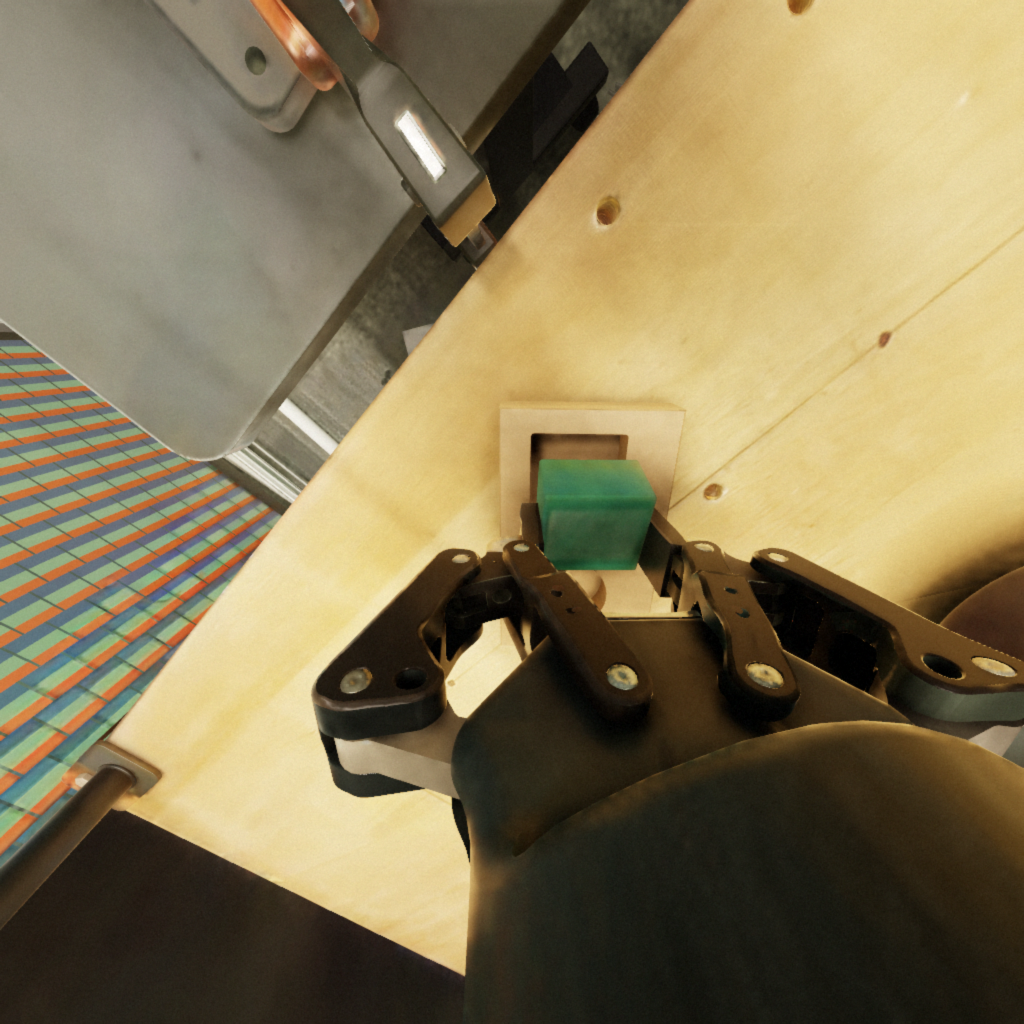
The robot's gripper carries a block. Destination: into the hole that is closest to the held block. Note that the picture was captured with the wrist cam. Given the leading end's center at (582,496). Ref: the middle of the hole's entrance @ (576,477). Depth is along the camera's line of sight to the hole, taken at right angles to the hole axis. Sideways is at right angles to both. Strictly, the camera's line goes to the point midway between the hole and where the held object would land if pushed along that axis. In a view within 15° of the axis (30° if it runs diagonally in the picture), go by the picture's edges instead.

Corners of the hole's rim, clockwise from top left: (530,433), (629,434), (618,518), (528,516)
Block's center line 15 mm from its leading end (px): (589,518)
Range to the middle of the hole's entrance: 18.0 cm
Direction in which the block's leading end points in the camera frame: [-0.02, -0.62, 0.79]
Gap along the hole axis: 11.1 mm
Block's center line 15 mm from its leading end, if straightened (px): (587,510)
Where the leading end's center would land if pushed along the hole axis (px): (579,487)
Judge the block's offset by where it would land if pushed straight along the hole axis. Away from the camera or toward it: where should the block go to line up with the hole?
Toward it
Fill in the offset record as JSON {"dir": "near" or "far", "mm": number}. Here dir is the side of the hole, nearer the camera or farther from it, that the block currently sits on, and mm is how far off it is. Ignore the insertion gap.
{"dir": "far", "mm": 4.8}
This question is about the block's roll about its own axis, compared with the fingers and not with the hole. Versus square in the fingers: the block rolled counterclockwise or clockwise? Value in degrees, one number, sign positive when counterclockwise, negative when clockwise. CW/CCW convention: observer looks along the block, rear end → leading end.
-1
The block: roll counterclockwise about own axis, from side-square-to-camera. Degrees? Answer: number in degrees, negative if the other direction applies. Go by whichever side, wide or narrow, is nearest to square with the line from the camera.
-20
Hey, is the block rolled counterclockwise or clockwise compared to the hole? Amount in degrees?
1° clockwise
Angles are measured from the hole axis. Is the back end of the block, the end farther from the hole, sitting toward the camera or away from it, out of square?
Away from it
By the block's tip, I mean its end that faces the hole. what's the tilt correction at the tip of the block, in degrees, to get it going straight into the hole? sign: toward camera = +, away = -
-15°
